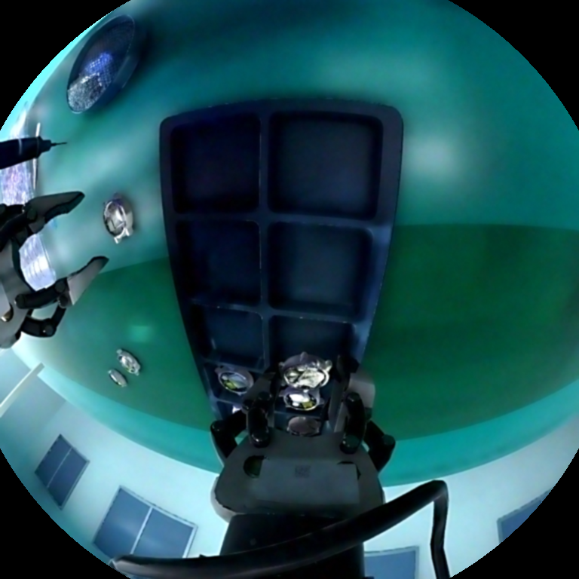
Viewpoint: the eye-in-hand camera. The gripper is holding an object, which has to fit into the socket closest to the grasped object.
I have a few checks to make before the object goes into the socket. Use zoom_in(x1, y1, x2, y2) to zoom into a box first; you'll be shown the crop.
zoom_in(270, 260, 430, 420)
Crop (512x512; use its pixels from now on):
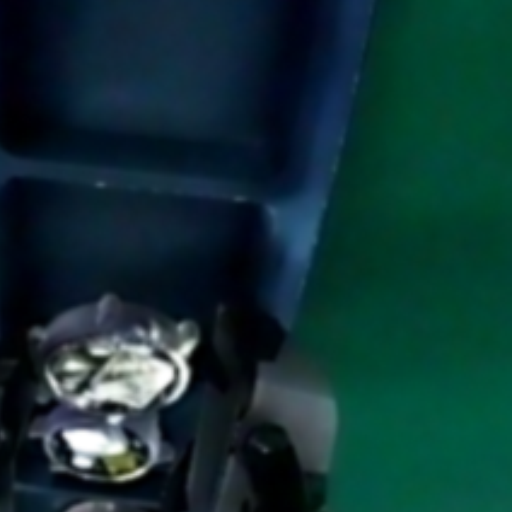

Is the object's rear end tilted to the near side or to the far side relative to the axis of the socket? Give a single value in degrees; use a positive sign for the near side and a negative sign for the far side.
-5

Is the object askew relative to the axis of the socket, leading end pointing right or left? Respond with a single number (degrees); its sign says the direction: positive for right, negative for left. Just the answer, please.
-4

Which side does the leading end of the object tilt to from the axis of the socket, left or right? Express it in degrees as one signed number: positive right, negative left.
-4

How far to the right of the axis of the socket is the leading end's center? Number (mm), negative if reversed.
-0.6

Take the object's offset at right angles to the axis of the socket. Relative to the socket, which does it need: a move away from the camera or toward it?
toward

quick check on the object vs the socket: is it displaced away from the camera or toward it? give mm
away from the camera, 10.8 mm

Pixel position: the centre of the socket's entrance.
(125, 291)

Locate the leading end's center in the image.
(114, 345)

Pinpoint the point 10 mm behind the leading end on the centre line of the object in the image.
(112, 378)

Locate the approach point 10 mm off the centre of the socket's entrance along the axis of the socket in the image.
(121, 320)

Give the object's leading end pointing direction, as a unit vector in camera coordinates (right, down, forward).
[0.10, -0.54, 0.84]

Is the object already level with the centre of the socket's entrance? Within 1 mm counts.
No

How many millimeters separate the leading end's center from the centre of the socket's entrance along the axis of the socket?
8.6 mm

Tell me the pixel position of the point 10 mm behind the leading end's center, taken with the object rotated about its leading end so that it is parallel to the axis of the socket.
(110, 376)

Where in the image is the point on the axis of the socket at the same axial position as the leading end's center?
(121, 315)

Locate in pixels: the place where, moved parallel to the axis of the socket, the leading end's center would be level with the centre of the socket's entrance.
(118, 321)
